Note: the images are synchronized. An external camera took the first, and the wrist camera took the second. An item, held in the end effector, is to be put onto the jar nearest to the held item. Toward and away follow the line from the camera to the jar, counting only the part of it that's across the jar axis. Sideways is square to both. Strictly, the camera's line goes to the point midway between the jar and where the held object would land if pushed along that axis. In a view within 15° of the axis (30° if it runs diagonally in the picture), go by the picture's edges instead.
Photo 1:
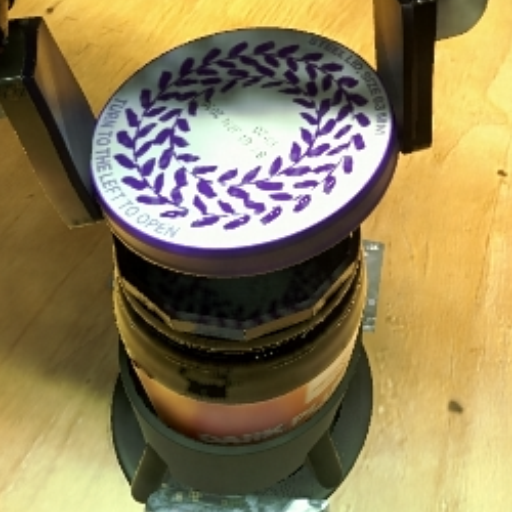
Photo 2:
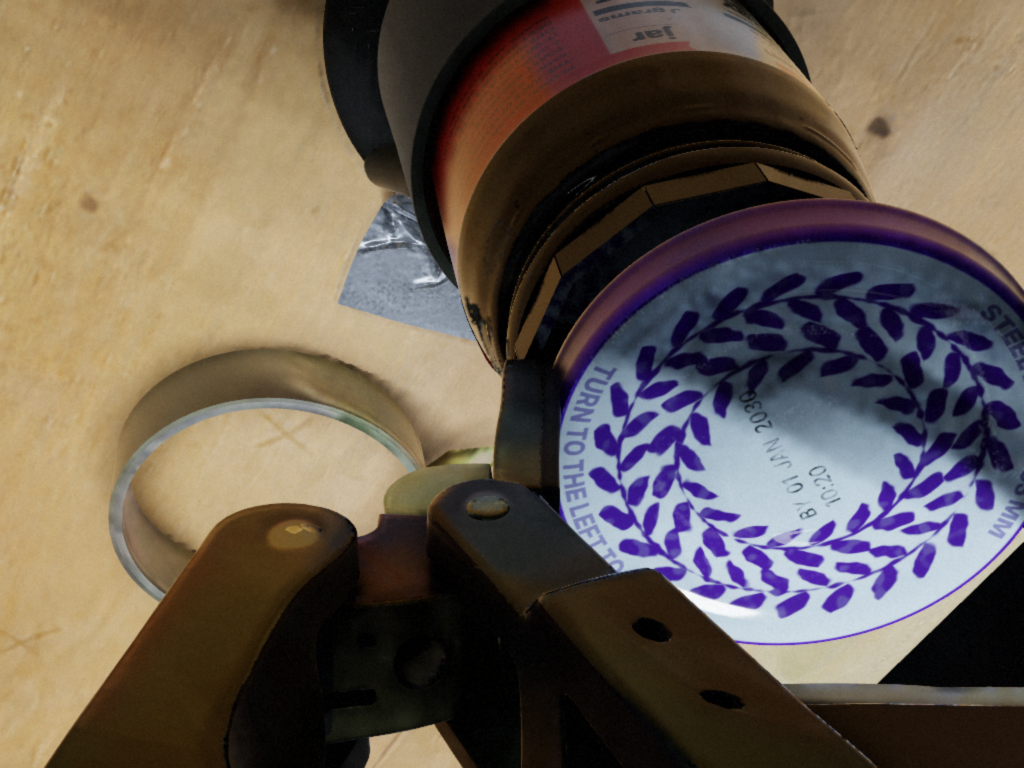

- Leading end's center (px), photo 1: [250, 144]
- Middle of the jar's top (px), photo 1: [242, 211]
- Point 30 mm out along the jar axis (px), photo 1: [237, 130]
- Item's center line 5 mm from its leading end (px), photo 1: [246, 129]
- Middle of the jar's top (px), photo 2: [722, 368]
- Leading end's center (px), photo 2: [791, 428]
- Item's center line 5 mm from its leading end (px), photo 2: [798, 450]
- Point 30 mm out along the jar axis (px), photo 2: [789, 501]
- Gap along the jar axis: 20.3 mm
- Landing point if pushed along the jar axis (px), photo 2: [745, 343]
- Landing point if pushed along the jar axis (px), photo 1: [252, 196]

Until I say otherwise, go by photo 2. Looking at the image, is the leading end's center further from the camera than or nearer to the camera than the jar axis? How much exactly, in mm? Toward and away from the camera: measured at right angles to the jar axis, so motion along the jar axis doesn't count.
2.2 mm nearer

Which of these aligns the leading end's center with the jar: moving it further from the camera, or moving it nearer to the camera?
Further

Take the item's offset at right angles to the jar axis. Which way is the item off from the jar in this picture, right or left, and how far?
Right, 4.6 mm

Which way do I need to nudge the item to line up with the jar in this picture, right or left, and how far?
Left, 4.6 mm

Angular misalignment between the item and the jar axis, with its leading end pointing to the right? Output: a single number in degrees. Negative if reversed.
6.6

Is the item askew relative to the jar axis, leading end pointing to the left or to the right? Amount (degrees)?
6.6° right

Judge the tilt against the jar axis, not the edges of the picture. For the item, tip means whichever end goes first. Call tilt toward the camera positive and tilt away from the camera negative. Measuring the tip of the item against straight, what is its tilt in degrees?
-7.0°

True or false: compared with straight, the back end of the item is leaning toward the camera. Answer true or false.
true

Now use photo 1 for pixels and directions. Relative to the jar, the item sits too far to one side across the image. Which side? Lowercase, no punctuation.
right

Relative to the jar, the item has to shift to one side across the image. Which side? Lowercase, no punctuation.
left
